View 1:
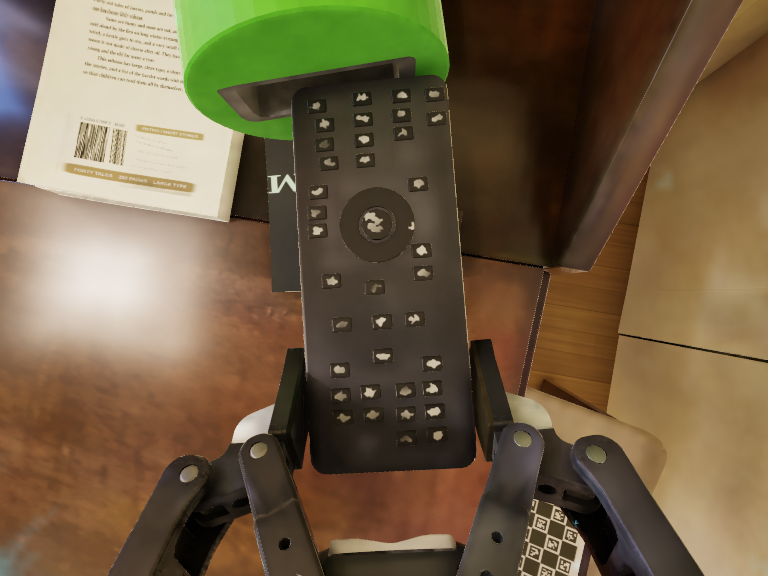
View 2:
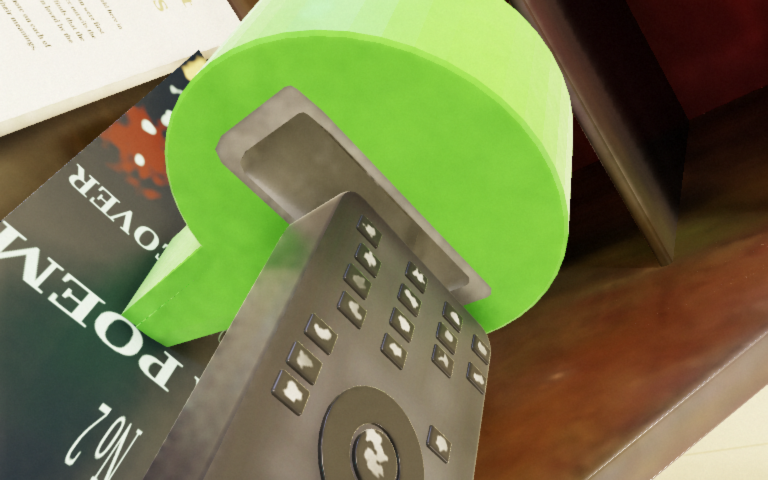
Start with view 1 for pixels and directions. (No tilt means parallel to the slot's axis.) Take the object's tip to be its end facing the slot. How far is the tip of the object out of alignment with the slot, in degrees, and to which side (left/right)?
4 degrees, right
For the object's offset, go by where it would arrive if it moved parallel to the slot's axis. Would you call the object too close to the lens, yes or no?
No
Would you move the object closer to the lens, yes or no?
Yes
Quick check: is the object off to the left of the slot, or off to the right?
It's off to the right.
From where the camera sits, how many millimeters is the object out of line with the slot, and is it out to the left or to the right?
18.1 mm, to the right
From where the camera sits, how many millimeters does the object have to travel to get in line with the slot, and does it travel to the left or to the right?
18.1 mm, to the left
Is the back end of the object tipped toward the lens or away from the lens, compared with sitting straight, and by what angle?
Toward the lens, 3°
